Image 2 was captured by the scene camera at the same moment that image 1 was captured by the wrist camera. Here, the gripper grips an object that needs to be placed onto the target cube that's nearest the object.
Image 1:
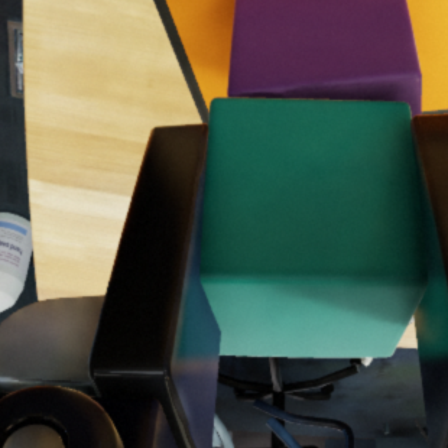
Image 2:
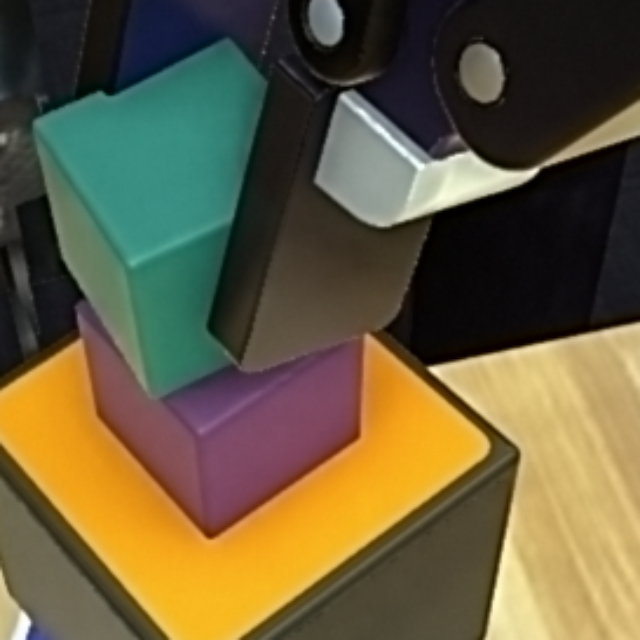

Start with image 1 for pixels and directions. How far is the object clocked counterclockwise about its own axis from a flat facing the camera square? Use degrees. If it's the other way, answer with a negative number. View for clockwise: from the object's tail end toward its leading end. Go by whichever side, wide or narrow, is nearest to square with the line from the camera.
-3.3

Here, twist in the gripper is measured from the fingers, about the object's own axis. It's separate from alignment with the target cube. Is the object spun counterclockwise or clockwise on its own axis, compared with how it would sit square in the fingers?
Clockwise

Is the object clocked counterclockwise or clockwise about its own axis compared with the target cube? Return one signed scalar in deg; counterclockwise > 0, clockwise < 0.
-10.0
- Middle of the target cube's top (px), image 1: (332, 146)
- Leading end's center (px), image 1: (306, 155)
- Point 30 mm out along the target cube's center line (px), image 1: (341, 350)
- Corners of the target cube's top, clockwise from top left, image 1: (224, 94), (423, 74), (421, 188), (259, 202)
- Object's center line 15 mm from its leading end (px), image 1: (306, 251)
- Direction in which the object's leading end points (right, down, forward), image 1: [0.03, -0.79, 0.61]
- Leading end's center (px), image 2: (198, 285)
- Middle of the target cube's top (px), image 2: (217, 311)
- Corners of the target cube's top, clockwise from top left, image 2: (70, 301), (234, 199), (371, 322), (198, 437)
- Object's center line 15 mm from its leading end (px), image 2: (188, 204)
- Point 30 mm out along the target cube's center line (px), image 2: (204, 138)
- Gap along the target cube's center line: 1.3 mm
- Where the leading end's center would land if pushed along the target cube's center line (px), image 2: (199, 292)
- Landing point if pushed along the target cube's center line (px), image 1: (306, 148)

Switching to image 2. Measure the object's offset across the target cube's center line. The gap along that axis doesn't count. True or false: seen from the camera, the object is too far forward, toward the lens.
False

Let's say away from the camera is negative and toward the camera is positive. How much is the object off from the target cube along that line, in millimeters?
-3.2 mm
